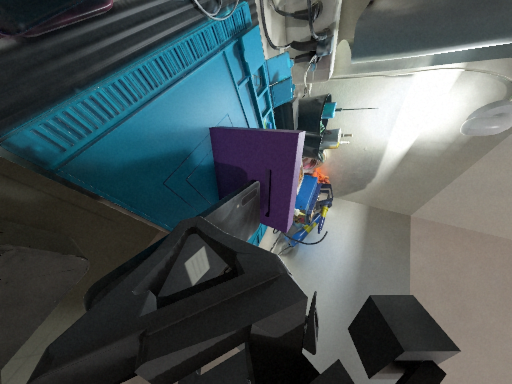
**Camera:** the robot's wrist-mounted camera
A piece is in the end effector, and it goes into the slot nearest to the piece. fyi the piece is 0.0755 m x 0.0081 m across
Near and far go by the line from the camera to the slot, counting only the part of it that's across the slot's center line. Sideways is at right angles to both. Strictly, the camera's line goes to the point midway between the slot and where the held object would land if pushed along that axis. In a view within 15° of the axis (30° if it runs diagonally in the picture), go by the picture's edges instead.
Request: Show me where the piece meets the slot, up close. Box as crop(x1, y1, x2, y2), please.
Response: crop(120, 110, 300, 290)
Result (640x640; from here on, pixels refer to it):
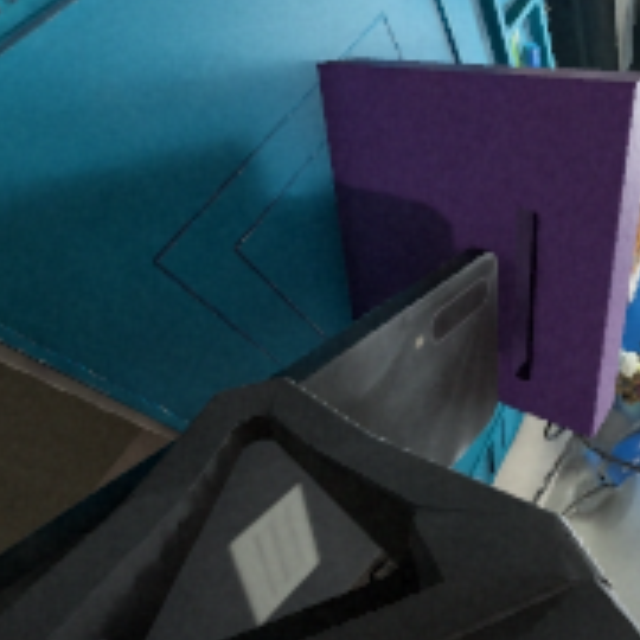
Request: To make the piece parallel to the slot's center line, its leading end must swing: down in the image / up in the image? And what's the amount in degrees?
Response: 0°
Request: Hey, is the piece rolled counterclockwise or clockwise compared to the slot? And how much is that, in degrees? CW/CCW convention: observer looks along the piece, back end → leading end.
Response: Counterclockwise, 1°
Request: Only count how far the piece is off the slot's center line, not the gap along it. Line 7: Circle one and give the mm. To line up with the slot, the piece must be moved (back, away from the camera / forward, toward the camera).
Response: Forward, toward the camera, 8 mm
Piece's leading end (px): (491, 332)
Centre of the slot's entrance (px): (524, 301)
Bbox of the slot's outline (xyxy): [512, 207, 539, 383]
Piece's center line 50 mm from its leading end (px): (409, 409)
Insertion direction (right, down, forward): [0.52, -0.41, 0.75]
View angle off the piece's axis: 43°
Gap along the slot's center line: 17 mm
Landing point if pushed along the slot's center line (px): (513, 312)
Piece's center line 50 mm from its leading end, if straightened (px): (408, 408)
